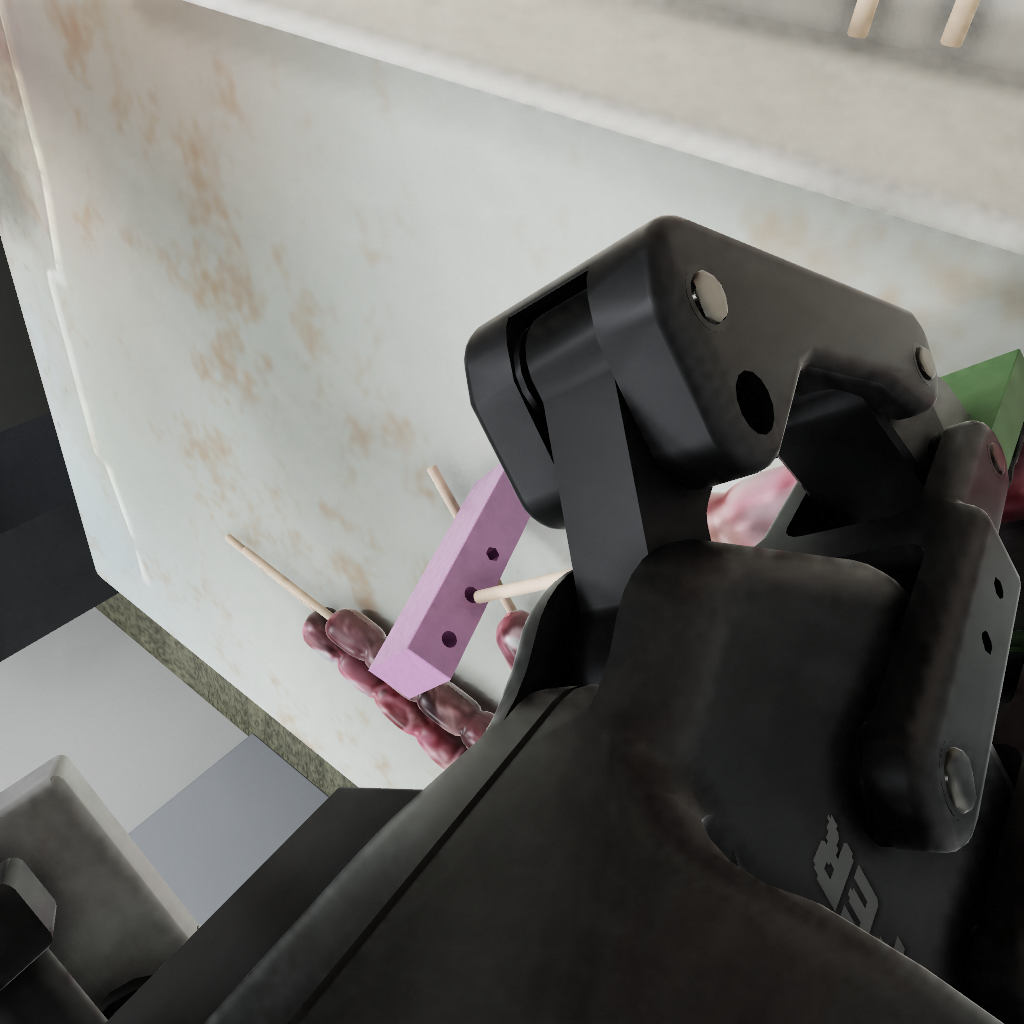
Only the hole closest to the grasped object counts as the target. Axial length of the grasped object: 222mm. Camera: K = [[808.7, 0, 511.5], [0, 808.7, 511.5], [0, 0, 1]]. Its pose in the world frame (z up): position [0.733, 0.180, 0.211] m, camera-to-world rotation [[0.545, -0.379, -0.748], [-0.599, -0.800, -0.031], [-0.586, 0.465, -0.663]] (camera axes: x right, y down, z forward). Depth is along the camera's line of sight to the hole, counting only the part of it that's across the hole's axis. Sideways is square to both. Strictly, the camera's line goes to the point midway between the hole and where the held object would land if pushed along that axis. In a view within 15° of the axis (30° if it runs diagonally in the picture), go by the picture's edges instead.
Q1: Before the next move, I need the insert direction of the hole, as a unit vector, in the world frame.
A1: [-1.00, 0.00, 0.00]
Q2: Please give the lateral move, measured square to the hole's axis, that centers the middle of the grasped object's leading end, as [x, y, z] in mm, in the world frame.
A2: [0.0, 1.5, -0.8]
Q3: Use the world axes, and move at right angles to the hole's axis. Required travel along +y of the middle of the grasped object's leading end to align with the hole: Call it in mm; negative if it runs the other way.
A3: 1.5
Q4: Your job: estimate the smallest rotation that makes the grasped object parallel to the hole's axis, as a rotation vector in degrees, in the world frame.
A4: [0, 0, 10]
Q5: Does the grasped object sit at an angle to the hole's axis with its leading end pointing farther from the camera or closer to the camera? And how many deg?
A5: 2° closer
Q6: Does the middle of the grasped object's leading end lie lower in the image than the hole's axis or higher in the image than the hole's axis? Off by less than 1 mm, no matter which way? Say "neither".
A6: lower
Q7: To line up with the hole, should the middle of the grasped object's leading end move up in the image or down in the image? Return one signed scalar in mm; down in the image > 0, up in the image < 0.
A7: -1.6
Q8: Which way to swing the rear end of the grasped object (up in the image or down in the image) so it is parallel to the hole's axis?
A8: up
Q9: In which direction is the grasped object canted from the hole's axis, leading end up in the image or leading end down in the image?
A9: up
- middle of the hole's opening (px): (471, 594)
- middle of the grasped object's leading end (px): (477, 597)
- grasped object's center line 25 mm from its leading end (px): (529, 584)
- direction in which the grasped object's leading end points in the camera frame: [-0.65, 0.23, 0.73]
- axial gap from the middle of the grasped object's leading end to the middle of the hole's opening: 2.7 mm
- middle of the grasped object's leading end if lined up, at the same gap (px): (476, 592)
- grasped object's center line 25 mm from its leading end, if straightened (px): (521, 571)
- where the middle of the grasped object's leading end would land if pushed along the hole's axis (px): (473, 599)
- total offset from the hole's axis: 1.7 mm
